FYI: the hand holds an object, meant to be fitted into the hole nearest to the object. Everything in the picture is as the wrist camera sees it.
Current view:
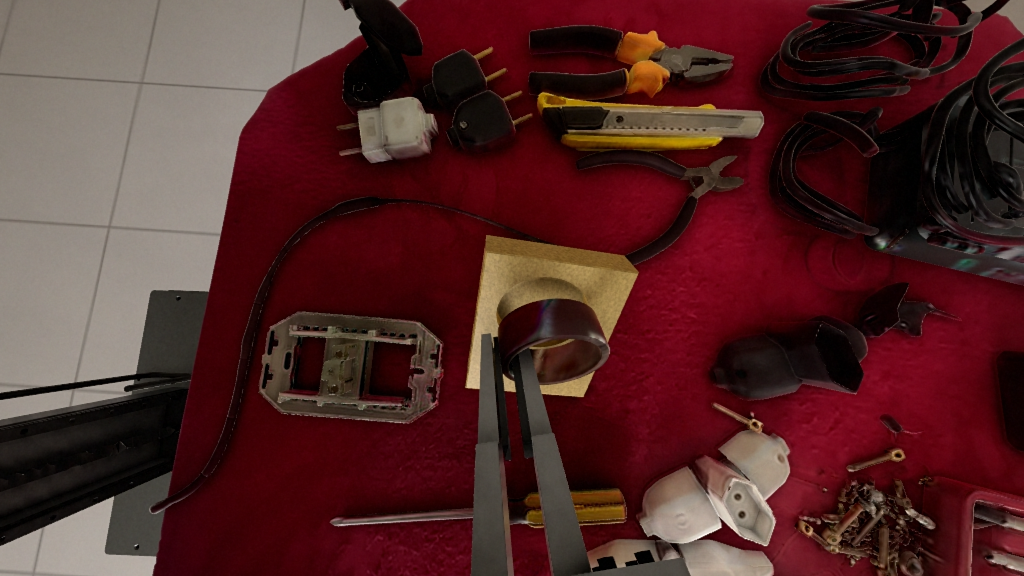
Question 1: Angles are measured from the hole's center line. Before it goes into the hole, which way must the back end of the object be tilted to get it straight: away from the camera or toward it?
The back end must be tilted 17° toward the camera.

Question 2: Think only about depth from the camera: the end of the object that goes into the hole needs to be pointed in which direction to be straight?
Away from the camera

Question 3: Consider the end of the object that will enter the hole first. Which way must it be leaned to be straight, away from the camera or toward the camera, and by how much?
Away from the camera, 17°

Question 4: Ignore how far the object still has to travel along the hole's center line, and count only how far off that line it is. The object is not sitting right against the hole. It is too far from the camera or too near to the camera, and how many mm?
Too near to the camera, by 5 mm.

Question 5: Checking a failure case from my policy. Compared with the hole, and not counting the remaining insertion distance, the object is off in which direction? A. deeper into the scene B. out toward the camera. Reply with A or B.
B
